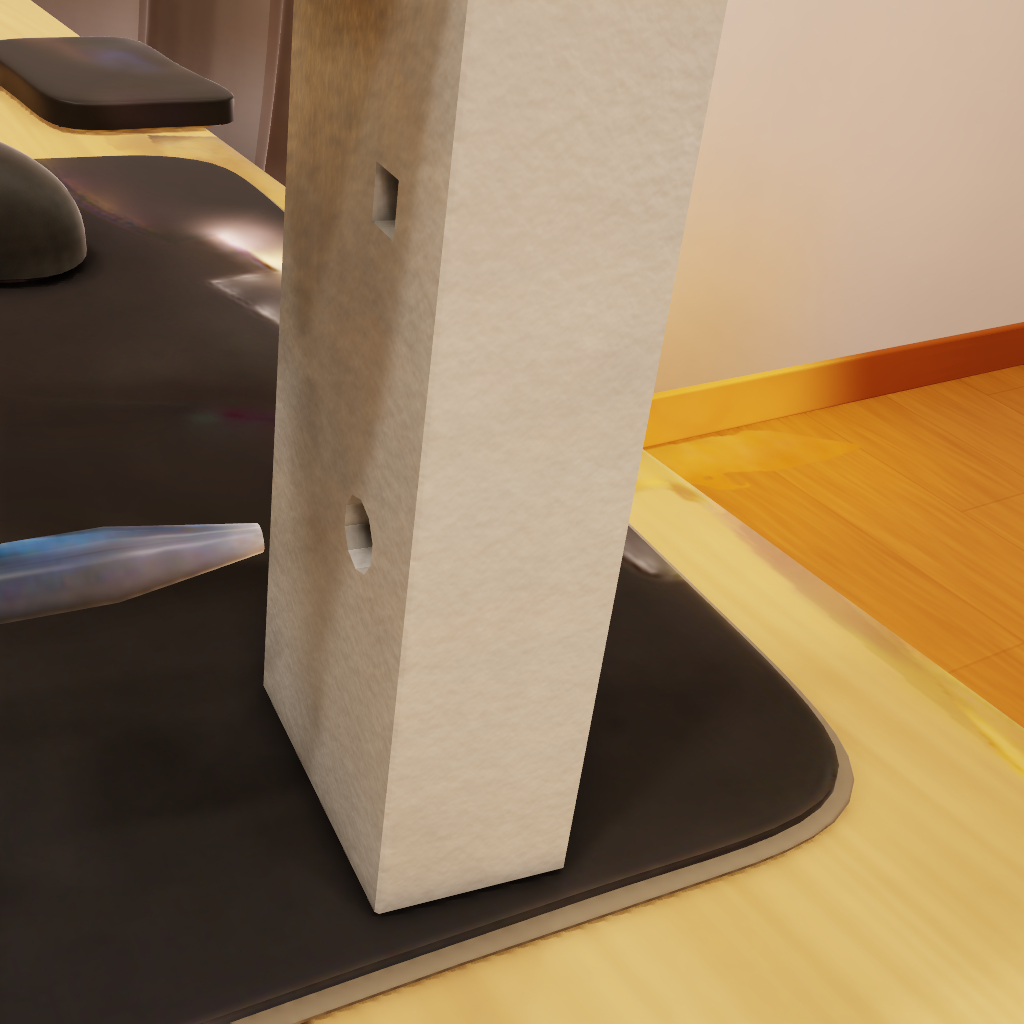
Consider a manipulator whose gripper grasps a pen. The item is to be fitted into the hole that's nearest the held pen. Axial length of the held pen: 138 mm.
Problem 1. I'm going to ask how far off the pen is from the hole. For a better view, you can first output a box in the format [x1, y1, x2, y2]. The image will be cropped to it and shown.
[0, 210, 540, 750]
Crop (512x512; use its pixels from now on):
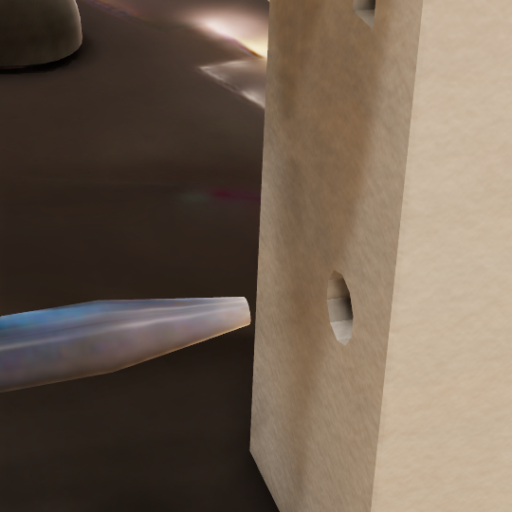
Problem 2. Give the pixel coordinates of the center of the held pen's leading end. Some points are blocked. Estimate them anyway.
[247, 310]
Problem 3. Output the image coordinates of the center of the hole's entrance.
[339, 307]
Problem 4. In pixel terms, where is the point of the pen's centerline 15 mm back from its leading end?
[139, 330]
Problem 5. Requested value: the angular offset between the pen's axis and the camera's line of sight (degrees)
79.1
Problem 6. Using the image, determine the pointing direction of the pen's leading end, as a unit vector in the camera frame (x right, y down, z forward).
[0.92, -0.18, 0.36]
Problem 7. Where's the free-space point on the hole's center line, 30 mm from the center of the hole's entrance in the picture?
[127, 334]
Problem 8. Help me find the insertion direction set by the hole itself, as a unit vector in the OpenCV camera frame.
[0.90, -0.11, 0.42]
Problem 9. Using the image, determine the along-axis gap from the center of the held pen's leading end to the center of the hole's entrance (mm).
13
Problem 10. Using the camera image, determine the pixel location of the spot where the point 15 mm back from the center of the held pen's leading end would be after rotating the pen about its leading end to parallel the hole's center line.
[139, 323]
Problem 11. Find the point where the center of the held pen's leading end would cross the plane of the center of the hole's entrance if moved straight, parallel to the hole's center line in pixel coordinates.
[332, 299]
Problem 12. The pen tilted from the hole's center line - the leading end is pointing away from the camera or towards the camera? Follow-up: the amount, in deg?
4.0 degrees towards
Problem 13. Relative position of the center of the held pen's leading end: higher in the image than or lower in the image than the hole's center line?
higher
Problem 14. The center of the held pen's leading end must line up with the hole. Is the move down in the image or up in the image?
down
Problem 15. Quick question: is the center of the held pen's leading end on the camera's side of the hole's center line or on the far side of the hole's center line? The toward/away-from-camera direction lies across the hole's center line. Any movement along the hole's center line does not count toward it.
far side
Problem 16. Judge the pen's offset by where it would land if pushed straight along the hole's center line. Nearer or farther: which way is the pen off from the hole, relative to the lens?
Farther
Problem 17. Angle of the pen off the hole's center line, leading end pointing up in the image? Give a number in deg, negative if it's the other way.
3.7
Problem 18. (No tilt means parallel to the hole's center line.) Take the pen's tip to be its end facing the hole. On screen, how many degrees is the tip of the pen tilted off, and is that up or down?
3.7°, up
